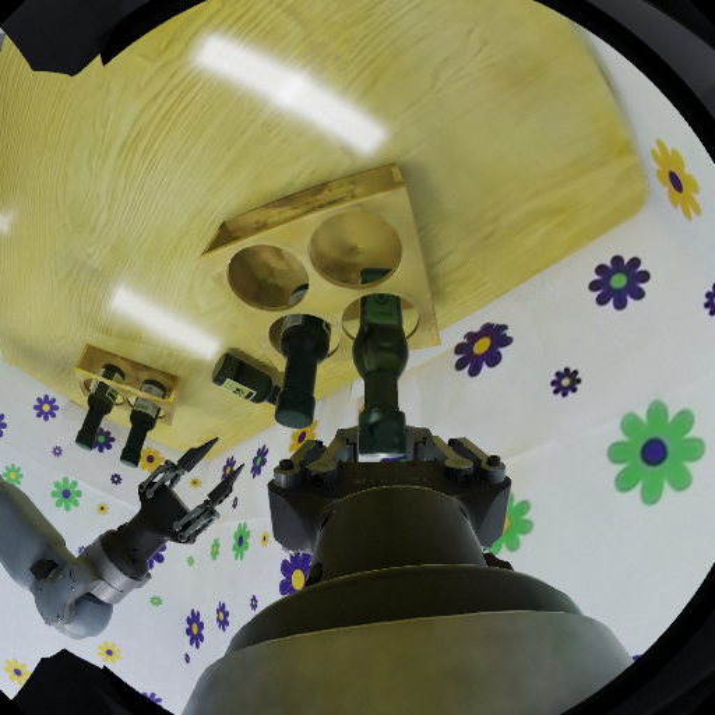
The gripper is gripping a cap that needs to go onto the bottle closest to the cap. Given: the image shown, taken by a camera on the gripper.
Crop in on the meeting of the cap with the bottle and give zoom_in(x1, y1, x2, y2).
zoom_in(310, 340, 450, 480)
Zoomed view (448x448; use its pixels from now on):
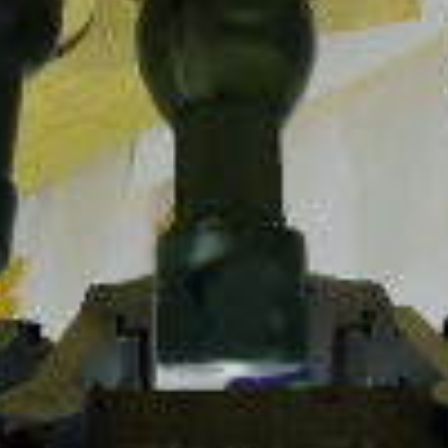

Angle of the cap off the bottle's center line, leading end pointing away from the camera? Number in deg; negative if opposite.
-15

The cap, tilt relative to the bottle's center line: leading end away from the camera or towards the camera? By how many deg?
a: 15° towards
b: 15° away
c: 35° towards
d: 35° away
a

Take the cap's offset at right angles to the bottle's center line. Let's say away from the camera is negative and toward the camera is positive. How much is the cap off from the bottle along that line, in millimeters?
+15.4 mm

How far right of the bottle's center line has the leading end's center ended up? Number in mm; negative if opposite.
-0.2

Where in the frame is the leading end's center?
(230, 234)

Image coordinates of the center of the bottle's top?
(231, 226)

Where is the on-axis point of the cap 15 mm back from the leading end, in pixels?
(231, 304)

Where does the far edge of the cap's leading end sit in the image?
(231, 251)

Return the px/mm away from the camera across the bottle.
2.2

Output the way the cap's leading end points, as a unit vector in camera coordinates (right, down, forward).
[0.01, -0.92, 0.40]

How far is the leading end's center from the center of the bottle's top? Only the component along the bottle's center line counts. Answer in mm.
10.8 mm

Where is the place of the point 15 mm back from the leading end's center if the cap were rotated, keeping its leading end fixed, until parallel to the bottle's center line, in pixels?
(232, 298)

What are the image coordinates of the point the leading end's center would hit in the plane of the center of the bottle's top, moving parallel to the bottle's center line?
(229, 191)
